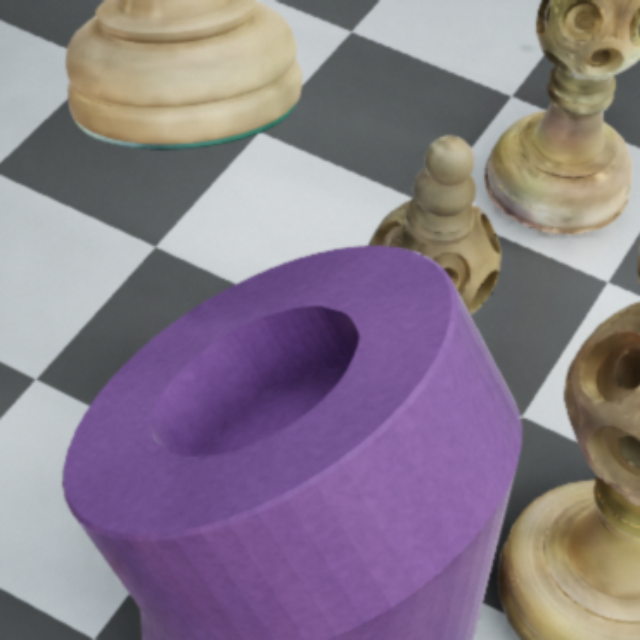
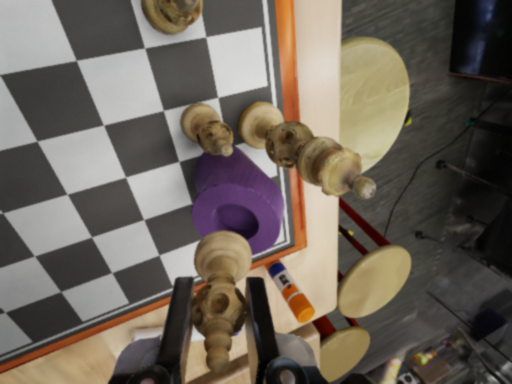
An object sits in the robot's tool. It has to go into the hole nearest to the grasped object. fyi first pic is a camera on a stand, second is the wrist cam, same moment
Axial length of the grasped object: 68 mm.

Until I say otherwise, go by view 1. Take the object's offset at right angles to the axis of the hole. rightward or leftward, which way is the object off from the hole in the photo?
rightward

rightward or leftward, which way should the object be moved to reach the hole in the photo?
leftward

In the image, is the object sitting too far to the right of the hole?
Yes

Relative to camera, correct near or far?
Near

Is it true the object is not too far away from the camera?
No

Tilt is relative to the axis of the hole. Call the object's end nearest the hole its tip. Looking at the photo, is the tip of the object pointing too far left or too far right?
It's pointing too far left.

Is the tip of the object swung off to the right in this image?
No.
